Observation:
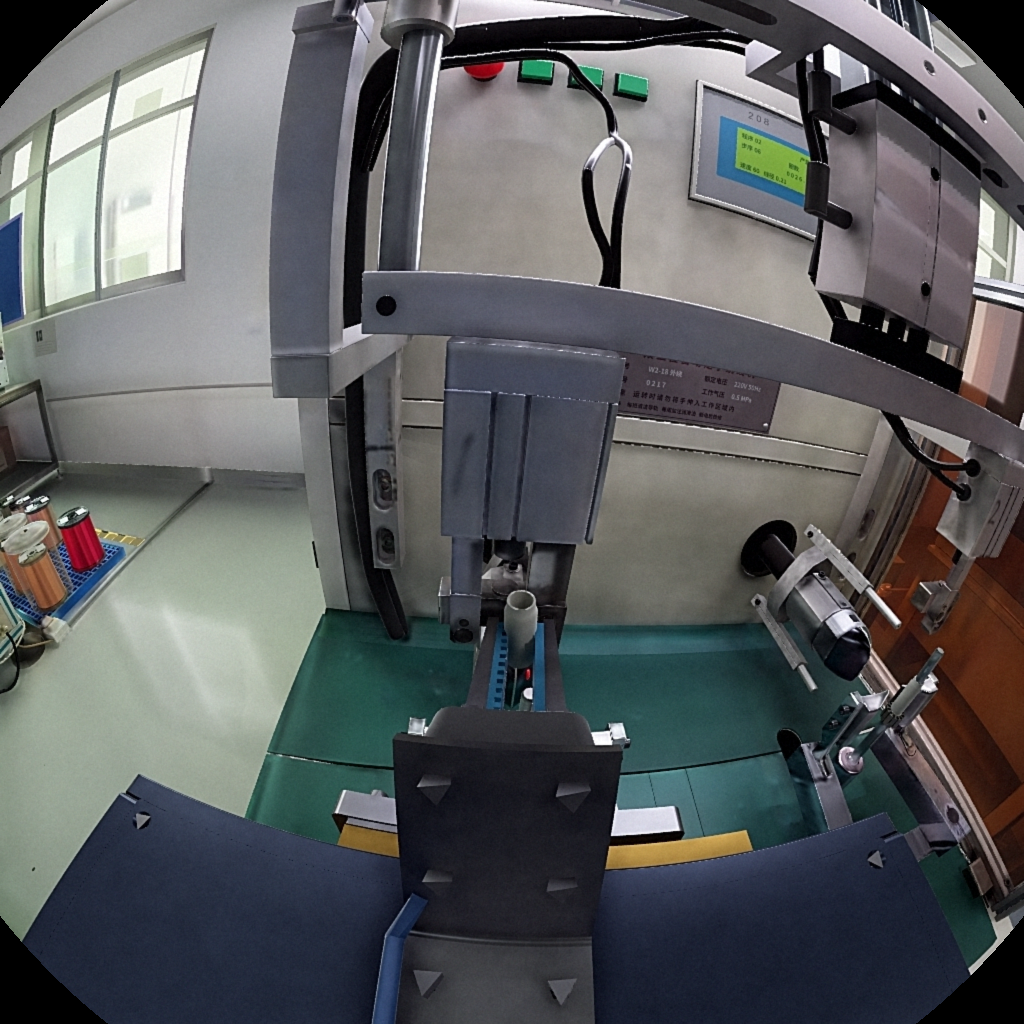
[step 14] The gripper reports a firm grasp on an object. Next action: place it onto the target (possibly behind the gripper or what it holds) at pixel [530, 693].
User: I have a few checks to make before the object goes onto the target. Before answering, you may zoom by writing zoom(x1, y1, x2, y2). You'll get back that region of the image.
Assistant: zoom(440, 590, 610, 760)
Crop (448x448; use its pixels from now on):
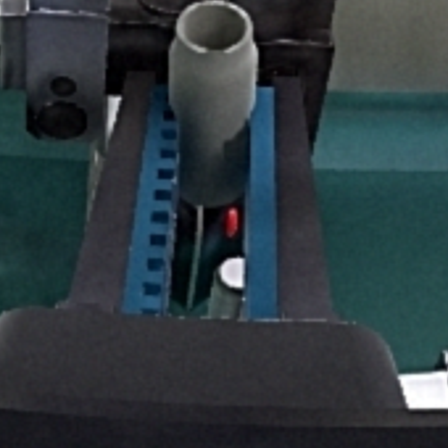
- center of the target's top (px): x=239, y=272
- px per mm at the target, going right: 6.6

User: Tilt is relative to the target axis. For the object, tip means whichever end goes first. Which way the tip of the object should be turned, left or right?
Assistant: It should be turned to the left.
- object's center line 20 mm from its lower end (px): x=212, y=83
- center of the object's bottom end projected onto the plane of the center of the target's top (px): x=196, y=267

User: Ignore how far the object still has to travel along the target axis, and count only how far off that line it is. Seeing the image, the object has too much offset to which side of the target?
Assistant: The left
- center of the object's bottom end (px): x=209, y=177
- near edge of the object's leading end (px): x=203, y=209
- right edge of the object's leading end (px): x=248, y=182

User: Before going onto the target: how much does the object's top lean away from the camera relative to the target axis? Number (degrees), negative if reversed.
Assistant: -6
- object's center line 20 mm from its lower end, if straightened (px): x=224, y=73
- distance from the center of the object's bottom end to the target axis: 6.6 mm
